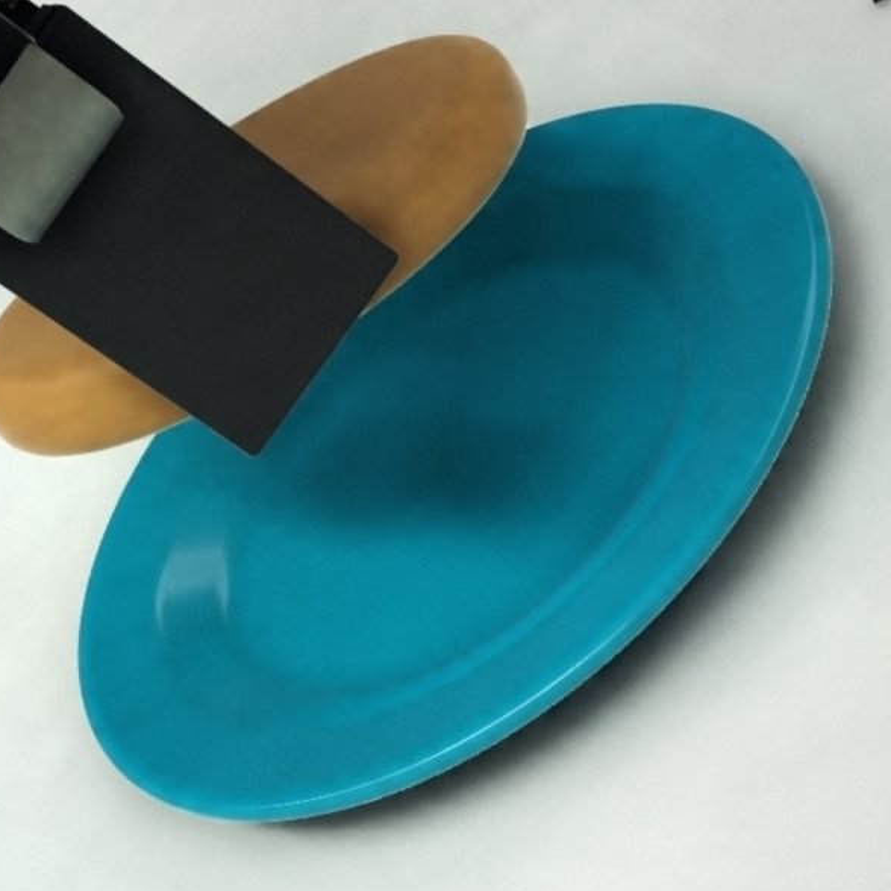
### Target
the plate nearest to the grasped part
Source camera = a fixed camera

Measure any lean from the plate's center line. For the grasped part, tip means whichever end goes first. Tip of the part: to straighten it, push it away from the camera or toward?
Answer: Away
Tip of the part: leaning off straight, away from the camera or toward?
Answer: Toward
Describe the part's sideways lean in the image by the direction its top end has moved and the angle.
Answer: Right, 10°
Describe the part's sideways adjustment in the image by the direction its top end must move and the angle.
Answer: Left, 10°
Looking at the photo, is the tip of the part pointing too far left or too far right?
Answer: It's pointing too far left.
